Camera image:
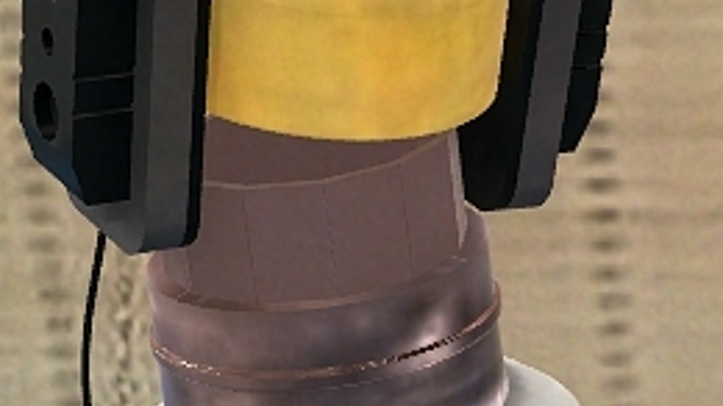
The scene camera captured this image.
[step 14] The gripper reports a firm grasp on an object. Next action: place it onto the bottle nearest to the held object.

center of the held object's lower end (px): [317, 68]
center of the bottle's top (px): [302, 137]
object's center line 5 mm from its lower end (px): [322, 26]
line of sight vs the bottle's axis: 73 deg
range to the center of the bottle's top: 40.3 cm
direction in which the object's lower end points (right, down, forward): [-0.12, 0.88, 0.46]
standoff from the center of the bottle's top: 7.4 mm
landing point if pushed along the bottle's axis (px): [325, 130]
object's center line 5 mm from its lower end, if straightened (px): [311, 25]
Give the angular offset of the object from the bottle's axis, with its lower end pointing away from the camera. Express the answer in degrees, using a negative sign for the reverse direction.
+7
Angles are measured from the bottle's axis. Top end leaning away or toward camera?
toward
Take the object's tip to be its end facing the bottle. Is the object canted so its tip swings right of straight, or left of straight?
Left
